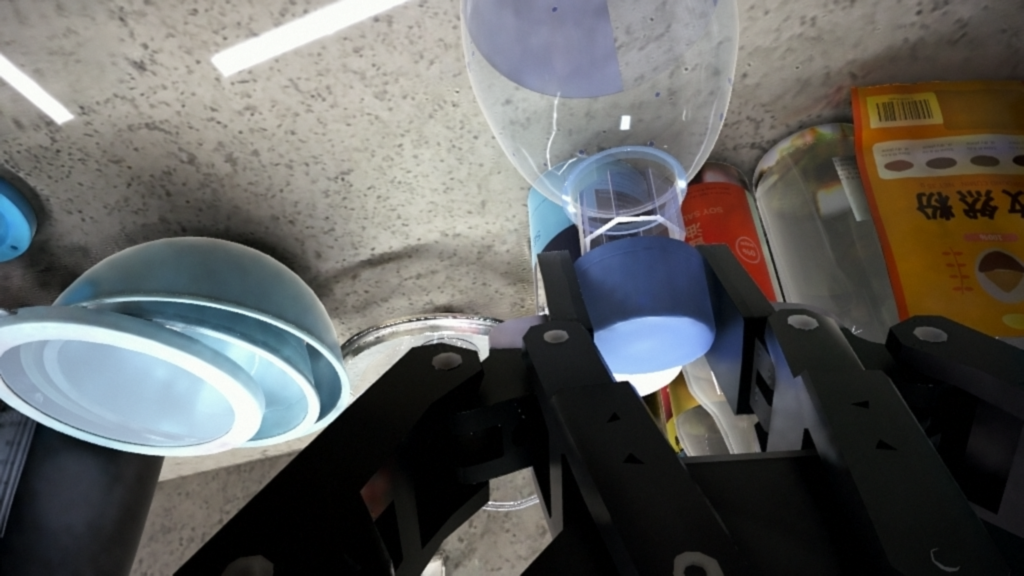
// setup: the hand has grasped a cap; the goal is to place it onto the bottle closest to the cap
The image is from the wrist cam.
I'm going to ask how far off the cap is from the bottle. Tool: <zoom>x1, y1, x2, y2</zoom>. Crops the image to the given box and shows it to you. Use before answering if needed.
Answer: <zoom>520, 110, 770, 360</zoom>
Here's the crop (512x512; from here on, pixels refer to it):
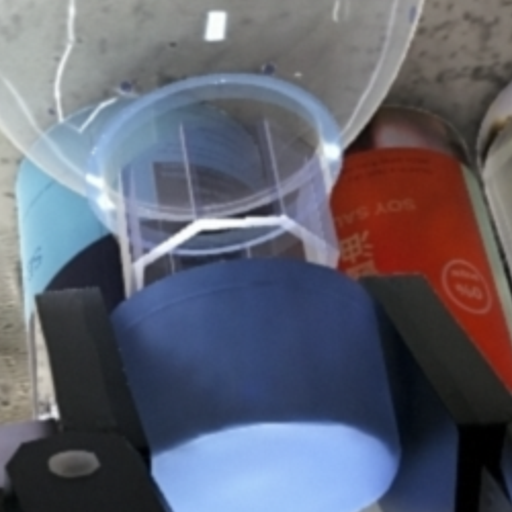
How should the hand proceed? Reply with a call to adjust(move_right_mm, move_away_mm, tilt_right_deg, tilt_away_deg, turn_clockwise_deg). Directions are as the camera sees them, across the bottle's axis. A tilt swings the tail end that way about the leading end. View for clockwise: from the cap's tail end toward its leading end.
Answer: adjust(0.6, 2.1, 0, -5, 0)
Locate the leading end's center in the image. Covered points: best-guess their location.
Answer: [234, 334]
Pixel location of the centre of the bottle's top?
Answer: [231, 284]
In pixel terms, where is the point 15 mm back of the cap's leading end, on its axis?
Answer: [253, 457]
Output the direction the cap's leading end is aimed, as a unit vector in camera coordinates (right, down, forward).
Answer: [-0.05, -0.86, 0.51]
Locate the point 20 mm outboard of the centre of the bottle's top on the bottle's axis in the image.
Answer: [256, 433]
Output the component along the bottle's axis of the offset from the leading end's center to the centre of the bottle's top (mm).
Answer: 8.3 mm
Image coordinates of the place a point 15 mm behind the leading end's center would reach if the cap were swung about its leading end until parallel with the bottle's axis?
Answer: [253, 451]
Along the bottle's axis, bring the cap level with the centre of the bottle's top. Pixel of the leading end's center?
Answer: [224, 274]
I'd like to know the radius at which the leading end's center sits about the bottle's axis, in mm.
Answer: 2.1 mm
